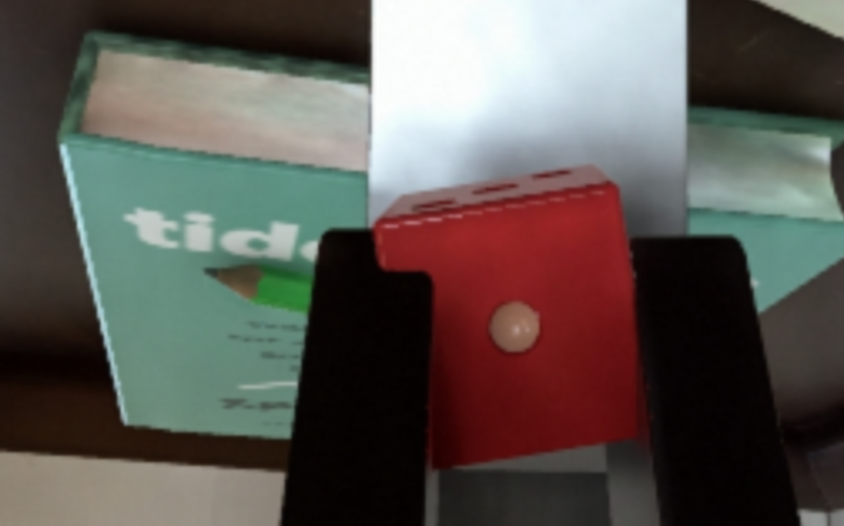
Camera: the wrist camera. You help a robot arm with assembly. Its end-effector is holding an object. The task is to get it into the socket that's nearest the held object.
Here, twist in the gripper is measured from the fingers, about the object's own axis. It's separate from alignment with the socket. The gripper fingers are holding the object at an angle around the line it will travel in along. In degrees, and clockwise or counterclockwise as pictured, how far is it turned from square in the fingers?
9.4 degrees, counterclockwise
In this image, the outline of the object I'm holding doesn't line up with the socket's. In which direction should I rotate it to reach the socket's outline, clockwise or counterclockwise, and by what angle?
Clockwise, 9.9°.
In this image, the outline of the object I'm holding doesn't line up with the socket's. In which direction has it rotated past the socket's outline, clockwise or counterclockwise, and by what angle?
Counterclockwise, 9.9°.
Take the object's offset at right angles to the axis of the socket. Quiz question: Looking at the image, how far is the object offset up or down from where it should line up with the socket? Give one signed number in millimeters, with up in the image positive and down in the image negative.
+7.6 mm
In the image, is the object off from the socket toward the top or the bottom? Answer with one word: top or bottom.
top
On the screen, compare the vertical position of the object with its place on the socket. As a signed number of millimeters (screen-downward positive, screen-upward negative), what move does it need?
+7.6 mm
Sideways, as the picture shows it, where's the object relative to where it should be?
Too far left
